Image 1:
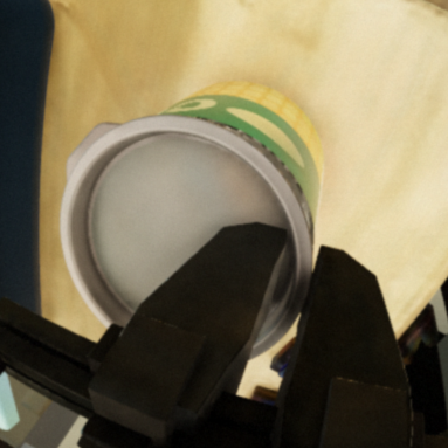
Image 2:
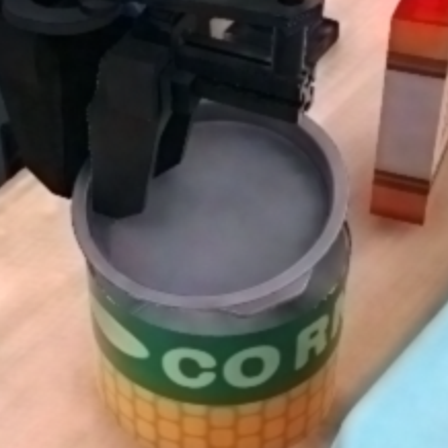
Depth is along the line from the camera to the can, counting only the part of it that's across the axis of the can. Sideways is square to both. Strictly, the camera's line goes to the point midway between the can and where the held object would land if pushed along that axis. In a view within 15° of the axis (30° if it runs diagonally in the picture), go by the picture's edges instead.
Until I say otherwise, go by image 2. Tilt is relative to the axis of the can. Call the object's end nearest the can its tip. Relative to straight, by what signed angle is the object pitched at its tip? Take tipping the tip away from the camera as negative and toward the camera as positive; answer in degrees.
-10°
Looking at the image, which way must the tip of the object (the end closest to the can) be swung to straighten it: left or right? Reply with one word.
left
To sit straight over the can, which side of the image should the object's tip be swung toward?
Left
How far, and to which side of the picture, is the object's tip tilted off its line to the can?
4° to the right
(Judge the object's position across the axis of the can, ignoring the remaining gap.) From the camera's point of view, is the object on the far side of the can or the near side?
The near side
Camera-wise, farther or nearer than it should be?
Nearer
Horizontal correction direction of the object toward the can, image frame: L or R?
R
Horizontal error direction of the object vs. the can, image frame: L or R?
L
